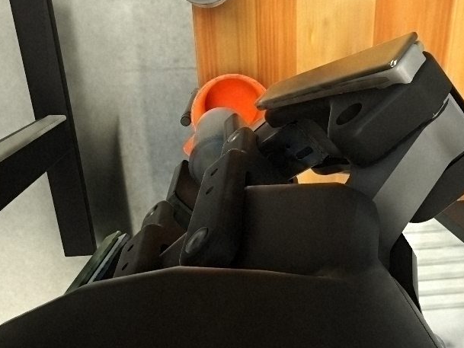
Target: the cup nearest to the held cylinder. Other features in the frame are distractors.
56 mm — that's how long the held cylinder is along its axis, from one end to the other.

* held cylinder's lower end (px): [221, 131]
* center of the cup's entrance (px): [233, 116]
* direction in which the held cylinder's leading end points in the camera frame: [-0.06, -0.34, 0.94]
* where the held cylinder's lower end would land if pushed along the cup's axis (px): [221, 111]

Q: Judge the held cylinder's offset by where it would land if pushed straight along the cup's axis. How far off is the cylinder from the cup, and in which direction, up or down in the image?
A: 4.0 mm up

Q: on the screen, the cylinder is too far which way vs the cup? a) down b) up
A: b

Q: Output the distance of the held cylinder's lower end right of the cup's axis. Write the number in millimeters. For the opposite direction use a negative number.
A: -8.3

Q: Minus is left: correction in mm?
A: 8.3 mm
